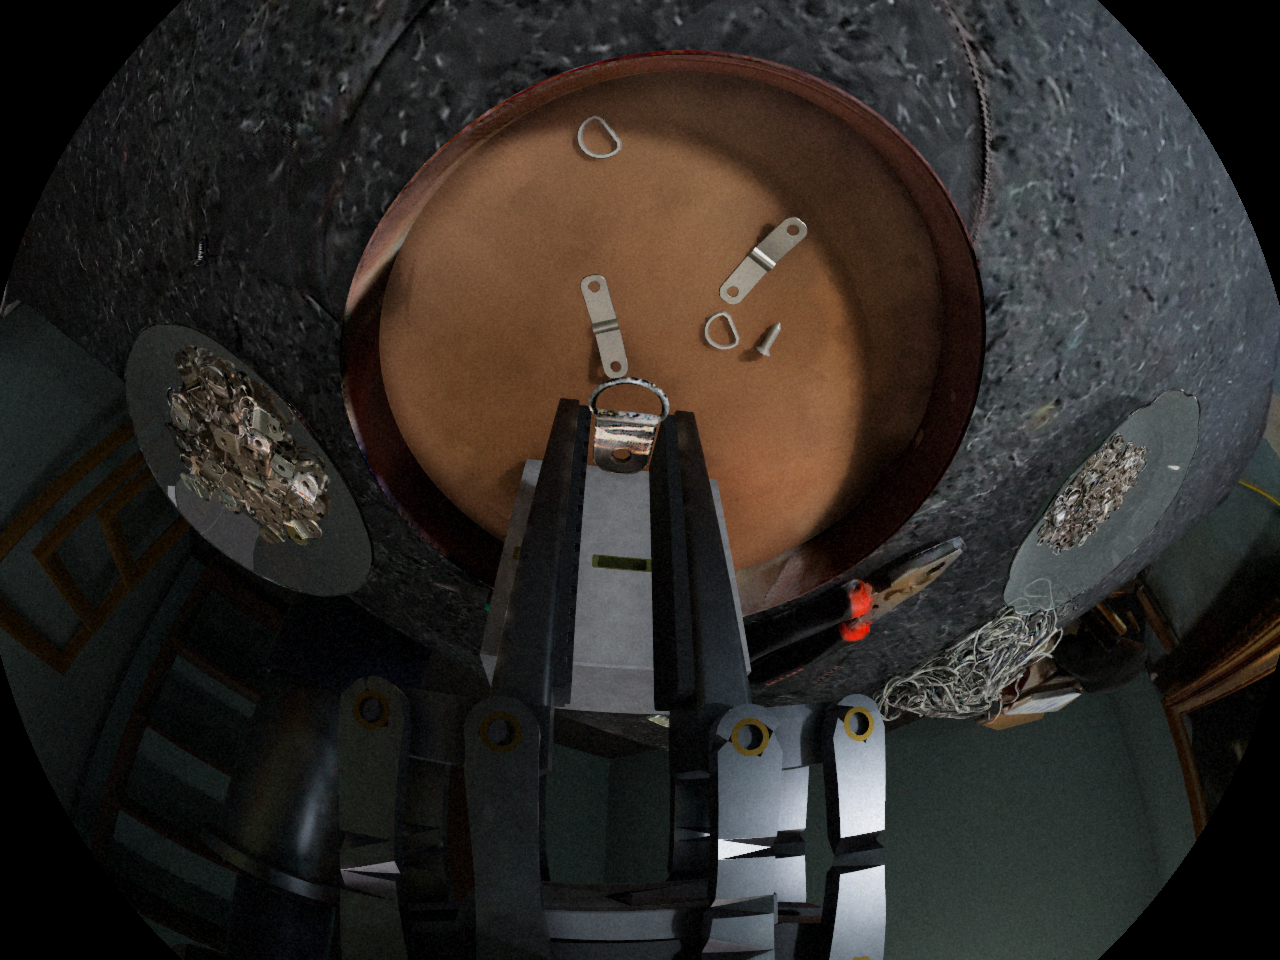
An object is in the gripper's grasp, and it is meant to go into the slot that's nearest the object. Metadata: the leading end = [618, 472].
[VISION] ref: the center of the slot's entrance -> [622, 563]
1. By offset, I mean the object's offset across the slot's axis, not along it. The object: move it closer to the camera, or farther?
Farther

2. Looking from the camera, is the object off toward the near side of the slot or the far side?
Near side

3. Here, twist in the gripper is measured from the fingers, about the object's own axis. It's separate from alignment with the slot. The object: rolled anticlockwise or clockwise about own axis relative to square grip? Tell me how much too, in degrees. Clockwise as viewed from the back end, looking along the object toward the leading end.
Clockwise, 2°

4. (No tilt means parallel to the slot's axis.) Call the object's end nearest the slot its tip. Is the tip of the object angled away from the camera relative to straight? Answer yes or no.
yes

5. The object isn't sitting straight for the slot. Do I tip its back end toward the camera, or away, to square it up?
Away
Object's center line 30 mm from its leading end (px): [633, 379]
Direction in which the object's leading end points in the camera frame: [-0.14, 0.66, 0.74]
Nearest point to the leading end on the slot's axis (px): [640, 466]
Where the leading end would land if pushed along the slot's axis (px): [604, 569]
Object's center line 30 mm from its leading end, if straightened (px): [634, 370]
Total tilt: 7°
